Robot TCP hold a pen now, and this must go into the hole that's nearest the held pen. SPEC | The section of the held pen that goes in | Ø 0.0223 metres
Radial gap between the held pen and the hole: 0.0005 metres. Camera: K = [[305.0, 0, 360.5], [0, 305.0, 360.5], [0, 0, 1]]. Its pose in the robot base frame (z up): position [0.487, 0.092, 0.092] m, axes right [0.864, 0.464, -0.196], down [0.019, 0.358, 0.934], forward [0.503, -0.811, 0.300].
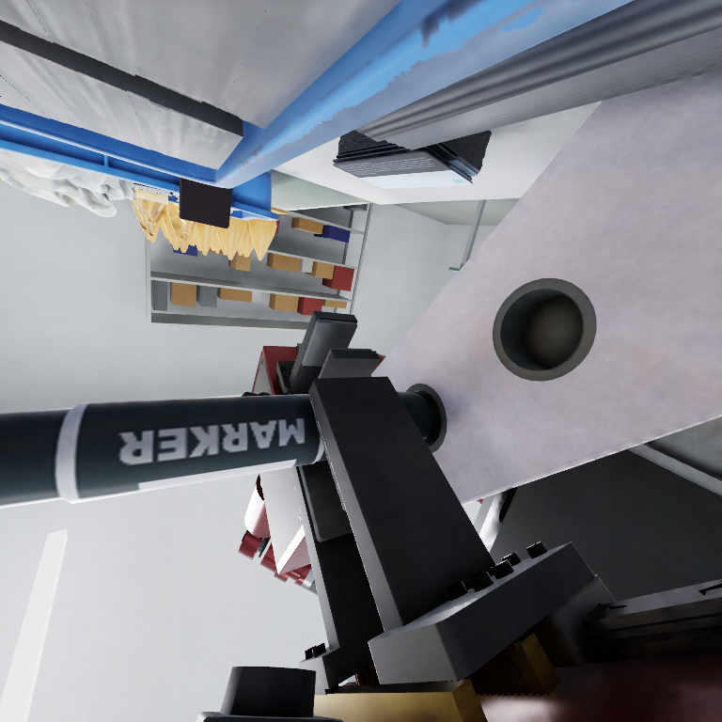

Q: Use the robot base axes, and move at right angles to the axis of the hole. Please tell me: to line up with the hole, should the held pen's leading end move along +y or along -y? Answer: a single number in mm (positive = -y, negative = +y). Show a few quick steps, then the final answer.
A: Move toward the bottom of the picture ≈ 0.5 mm, along [0.00, 0.55, 0.83]
Move to the far side ≈ -2.0 mm, along [0.00, -0.83, 0.55]
y: 0.5 × 0.55 + -2.0 × -0.83 = 1.9 mm
Answer: -1.9

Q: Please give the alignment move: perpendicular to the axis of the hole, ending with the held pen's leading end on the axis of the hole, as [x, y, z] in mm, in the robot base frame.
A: [0.0, 1.9, -0.7]

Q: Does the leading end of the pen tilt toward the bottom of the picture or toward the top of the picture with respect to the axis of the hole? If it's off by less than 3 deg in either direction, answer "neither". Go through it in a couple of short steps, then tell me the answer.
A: Leading end at x=413, y=417
50 mm back along its center line: x=300, y=429
If it were straight, that would be at x=300, y=428
The difference has a component of 0.6 px toward the bottom of the picture
At about 3.0 px/mm, that's 0.6 / 3.0 = 0.2 mm
Its back end leans asin(0.2 / 50) = 0° that way
Answer: neither

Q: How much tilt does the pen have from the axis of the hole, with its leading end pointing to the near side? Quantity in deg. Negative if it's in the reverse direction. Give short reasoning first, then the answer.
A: Leading end at x=413, y=417
50 mm back along its center line: x=300, y=429
If it were straight, that would be at x=300, y=428
The difference has a component of 0.7 px to the near side
At about 0.97 px/mm, that's 0.7 / 0.97 = 0.7 mm
Its back end leans asin(0.7 / 50) = 1° that way, so its leading end points to the far side
Answer: -1

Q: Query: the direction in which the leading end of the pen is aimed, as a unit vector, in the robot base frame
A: [1.00, -0.01, 0.00]

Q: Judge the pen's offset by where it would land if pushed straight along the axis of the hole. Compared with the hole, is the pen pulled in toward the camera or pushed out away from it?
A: Pushed out

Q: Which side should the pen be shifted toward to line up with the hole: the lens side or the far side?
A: the lens side
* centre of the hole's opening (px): x=421, y=418
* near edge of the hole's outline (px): x=441, y=416
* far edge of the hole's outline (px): x=403, y=419
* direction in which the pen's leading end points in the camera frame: [0.86, 0.02, 0.52]
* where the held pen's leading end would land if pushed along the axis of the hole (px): x=417, y=417
